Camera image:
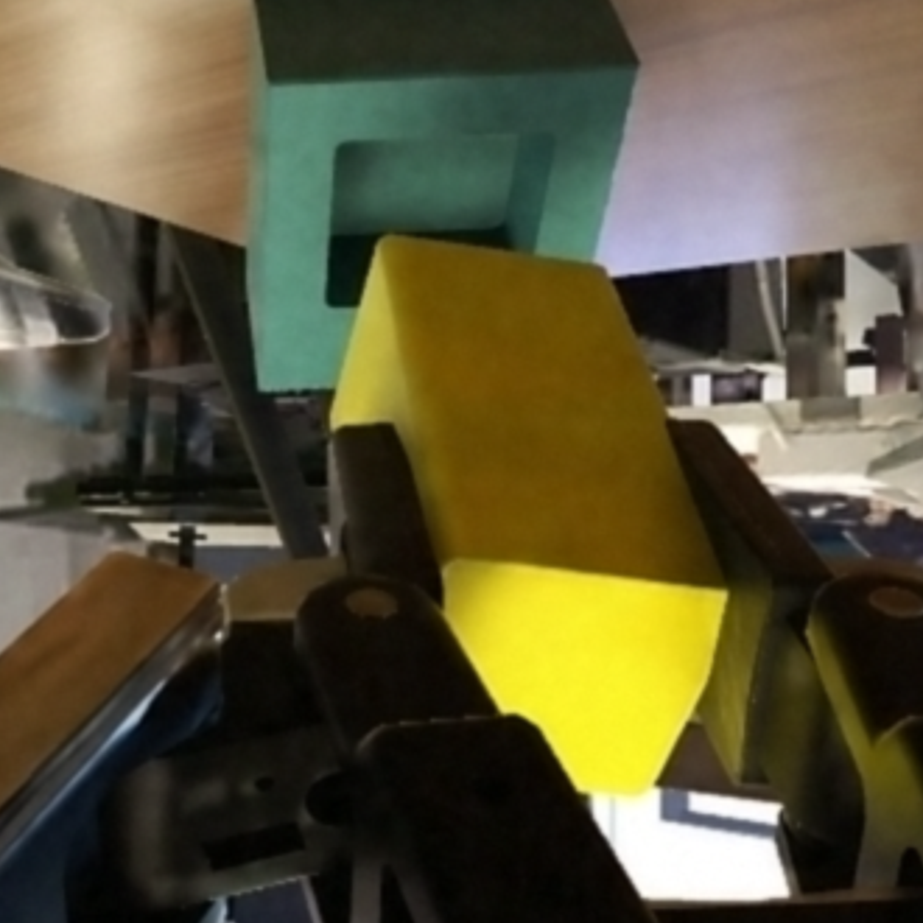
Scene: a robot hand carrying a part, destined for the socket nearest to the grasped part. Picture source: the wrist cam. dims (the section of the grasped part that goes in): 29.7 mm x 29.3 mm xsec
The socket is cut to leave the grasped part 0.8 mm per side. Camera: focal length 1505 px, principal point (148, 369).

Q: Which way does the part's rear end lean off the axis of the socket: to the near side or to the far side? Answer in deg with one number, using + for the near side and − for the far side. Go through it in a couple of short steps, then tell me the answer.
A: If it were straight, the part would be seen about 45° from end-on
It's seen about 35° from end-on
Its rear end leans 45 - 35 = 10° to the near side, so its leading end points to the far side
Final answer: 10

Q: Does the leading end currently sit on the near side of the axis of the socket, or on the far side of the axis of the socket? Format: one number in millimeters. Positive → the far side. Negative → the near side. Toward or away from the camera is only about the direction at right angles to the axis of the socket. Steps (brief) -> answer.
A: Leading end at (463, 345), socket at (435, 224)
Gap along the axis ≈ 30.2 mm
Pushed straight in, it lands at (425, 200)
Its miss has a component of 26.1 px to the near side
Scale that way ≈ 5.29 px/mm
Offset = 26.1 / 5.29 = 4.9 mm
Final answer: -4.9

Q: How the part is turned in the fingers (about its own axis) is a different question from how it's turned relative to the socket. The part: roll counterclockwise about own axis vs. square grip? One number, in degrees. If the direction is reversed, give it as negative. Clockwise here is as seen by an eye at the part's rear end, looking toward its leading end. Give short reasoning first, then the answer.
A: Across its leading end, its midline runs from (352, 330) to (573, 360)
Square in the fingers, that would run from (349, 346) to (578, 344)
So it's rolled about 10° clockwise
Final answer: -10

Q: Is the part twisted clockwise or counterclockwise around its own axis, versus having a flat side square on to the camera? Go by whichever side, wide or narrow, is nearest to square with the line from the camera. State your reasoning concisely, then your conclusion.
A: Across its leading end, its midline runs from (352, 330) to (573, 360)
Square to the camera, that would run from (352, 374) to (577, 315)
So it's rolled about 28° clockwise
Final answer: clockwise

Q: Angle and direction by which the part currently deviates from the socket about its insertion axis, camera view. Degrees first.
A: 11° clockwise
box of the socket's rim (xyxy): [324, 131, 558, 308]
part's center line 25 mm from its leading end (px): (496, 467)
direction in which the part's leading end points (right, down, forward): [0.02, -0.57, 0.82]
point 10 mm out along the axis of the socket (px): (447, 269)
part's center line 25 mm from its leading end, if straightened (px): (502, 492)
